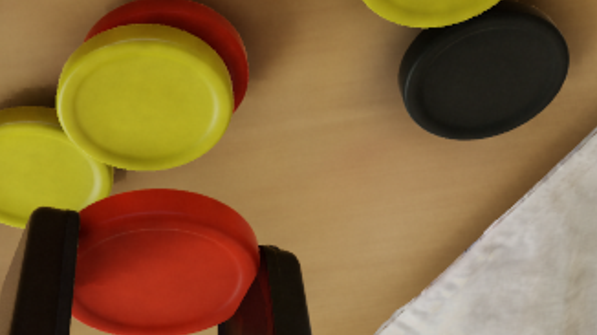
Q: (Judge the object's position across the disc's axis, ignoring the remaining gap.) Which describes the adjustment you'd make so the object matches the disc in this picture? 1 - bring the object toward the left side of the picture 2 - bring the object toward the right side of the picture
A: 1
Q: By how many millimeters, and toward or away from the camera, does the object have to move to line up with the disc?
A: 5.4 mm toward the camera.
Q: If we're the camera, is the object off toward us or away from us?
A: away from us
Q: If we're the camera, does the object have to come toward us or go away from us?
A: toward us
